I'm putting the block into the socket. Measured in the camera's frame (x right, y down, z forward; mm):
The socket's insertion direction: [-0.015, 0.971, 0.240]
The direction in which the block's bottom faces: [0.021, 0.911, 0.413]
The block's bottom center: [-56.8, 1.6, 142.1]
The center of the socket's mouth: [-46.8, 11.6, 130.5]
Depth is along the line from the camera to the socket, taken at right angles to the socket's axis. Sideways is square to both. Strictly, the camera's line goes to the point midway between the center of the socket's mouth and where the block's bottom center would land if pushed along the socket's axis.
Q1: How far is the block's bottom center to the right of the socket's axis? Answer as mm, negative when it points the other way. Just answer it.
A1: -4.4

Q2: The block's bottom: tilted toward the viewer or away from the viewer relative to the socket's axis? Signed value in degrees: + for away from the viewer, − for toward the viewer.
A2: 9

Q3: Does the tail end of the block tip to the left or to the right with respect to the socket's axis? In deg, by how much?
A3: 6° left

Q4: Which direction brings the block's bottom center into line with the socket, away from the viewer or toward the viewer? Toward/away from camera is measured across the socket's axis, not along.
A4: toward
